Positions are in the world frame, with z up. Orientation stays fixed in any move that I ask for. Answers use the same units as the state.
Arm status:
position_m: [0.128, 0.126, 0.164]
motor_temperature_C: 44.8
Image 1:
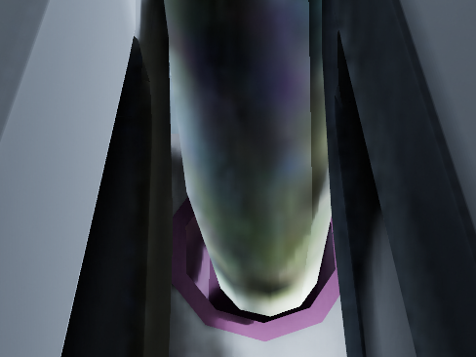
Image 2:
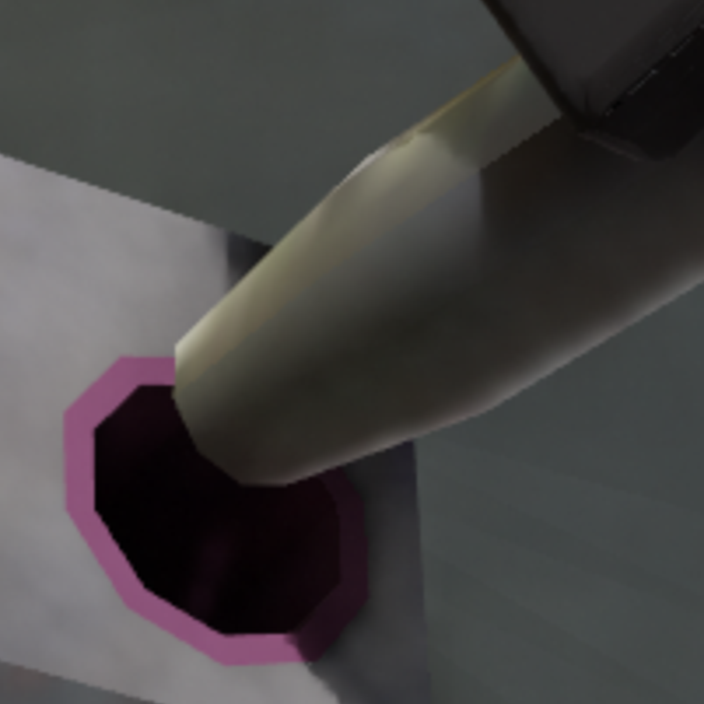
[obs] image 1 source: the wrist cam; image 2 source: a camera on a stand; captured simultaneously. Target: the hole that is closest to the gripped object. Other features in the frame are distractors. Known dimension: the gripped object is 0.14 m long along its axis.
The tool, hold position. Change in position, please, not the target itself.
[0.000, 0.000, 0.000]

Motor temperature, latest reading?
44.8 C
